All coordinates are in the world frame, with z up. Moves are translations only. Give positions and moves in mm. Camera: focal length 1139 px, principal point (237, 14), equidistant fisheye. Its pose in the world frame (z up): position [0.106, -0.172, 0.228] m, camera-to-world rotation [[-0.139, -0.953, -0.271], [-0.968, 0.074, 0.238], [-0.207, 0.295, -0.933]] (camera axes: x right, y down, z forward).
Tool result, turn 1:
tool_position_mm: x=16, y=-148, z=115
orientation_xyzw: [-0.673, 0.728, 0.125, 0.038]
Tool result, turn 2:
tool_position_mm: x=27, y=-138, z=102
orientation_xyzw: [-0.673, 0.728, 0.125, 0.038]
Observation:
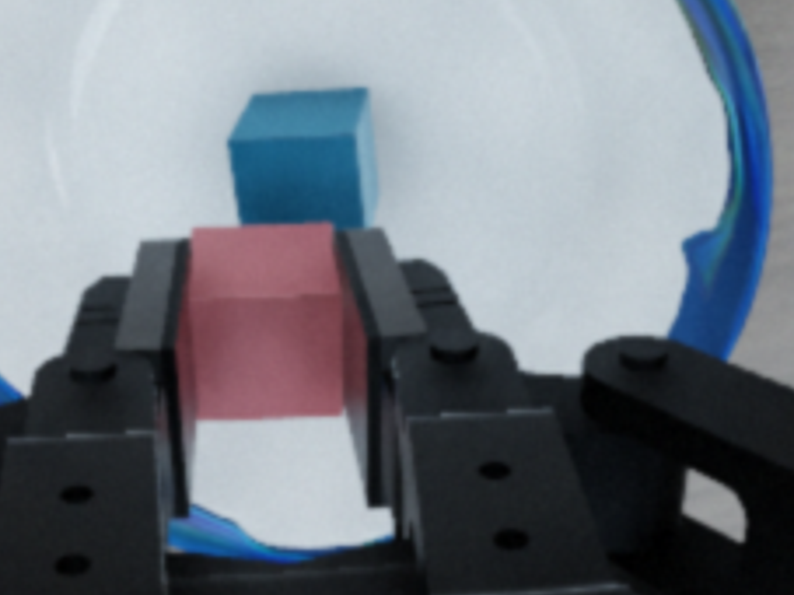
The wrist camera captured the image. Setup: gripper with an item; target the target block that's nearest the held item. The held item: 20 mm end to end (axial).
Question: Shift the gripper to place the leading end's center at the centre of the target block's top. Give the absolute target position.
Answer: x=34, y=-141, z=87
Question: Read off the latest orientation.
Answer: [-0.673, 0.728, 0.125, 0.038]
